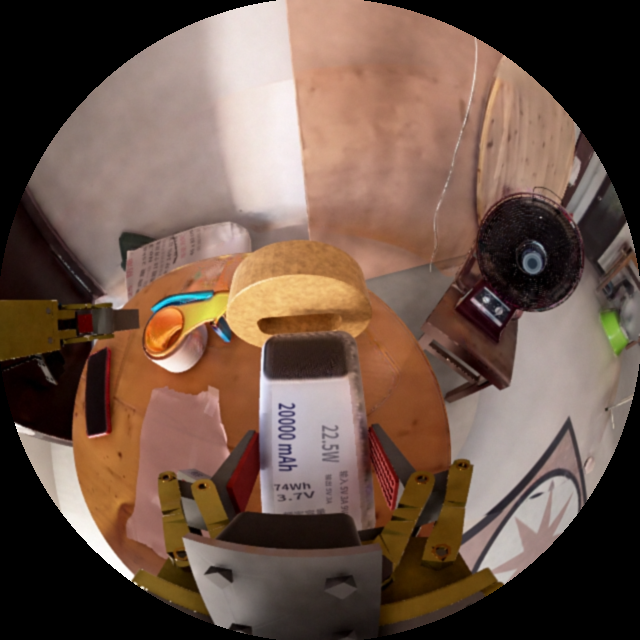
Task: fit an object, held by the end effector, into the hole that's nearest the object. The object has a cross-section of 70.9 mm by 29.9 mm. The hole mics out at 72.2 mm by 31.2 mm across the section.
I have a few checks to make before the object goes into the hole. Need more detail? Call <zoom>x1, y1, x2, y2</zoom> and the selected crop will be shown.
<zoom>160, 280, 450, 570</zoom>
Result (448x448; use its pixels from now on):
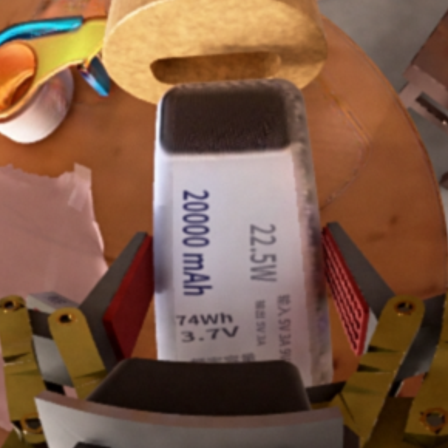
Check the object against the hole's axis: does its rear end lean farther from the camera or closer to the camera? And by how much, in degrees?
Closer, 1°
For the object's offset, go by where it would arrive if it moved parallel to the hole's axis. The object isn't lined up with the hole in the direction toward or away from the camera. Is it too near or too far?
Too near
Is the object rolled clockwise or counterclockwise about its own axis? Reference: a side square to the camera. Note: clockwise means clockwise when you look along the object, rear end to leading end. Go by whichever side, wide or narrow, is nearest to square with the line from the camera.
Counterclockwise
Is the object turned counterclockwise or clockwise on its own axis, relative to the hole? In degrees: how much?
0°
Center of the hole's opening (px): (215, 69)
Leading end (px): (230, 88)
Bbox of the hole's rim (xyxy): [150, 51, 280, 84]
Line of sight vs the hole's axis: 60°
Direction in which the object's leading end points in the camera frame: [-0.06, -0.85, 0.52]
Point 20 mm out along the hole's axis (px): (216, 102)
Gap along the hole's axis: 17.6 mm
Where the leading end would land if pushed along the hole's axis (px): (228, 58)
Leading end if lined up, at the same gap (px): (216, 97)
